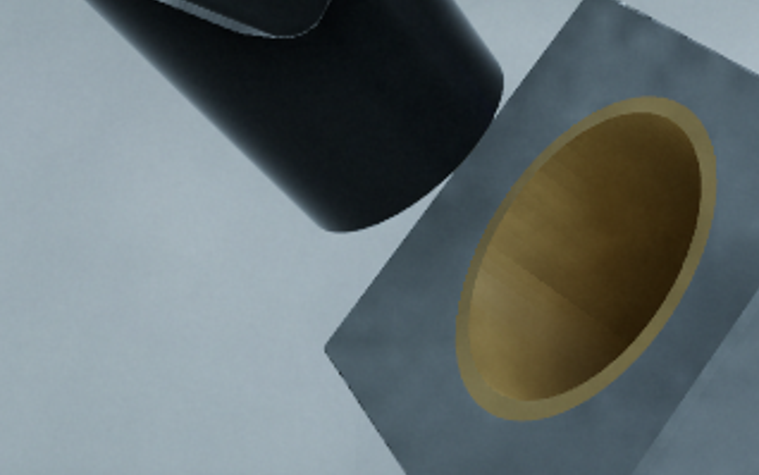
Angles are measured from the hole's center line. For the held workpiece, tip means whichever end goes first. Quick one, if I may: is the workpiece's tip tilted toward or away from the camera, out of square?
Toward
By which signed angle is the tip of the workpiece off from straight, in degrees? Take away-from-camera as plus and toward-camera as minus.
-1.9°
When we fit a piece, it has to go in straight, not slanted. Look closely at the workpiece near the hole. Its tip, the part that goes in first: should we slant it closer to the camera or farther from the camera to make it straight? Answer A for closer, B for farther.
B
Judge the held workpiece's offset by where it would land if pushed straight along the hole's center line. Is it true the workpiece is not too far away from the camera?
No
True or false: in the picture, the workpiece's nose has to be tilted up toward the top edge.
True
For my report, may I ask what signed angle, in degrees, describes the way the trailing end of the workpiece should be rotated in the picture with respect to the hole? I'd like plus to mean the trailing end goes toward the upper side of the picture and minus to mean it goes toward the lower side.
-11.4°
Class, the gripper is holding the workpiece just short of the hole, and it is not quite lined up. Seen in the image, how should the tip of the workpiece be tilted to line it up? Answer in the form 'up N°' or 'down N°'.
up 11.4°
